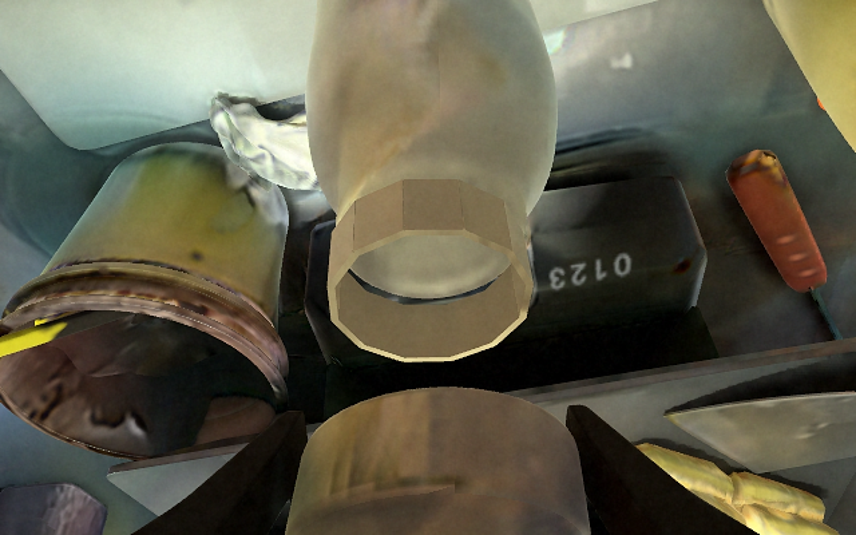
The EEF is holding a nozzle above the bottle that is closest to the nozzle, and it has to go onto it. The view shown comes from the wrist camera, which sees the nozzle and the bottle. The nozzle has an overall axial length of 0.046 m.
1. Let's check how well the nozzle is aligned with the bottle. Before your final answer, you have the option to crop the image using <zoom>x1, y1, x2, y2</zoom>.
<zoom>230, 25, 740, 535</zoom>
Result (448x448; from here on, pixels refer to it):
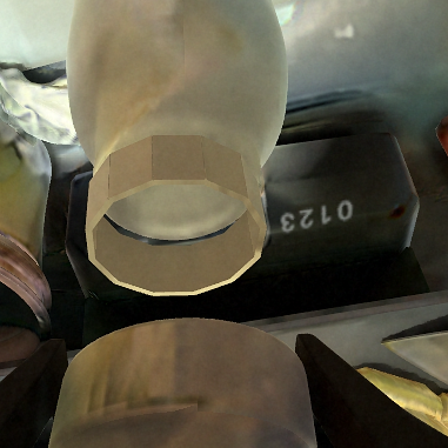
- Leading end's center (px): [183, 383]
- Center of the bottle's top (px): [175, 244]
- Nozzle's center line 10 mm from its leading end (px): [185, 434]
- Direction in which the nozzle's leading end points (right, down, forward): [-0.02, -0.66, 0.75]
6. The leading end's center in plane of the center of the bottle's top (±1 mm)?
No
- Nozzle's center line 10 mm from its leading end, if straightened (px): [186, 436]
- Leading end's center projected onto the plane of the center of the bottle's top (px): [176, 255]
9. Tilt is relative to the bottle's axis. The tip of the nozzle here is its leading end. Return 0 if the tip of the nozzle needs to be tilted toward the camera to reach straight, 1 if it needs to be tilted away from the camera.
0
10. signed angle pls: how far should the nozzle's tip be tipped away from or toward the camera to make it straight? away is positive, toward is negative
-5°
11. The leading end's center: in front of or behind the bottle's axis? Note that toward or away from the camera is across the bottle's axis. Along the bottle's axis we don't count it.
Behind
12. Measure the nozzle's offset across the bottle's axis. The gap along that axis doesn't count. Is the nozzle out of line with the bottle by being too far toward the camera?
No
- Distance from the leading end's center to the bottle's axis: 4 mm
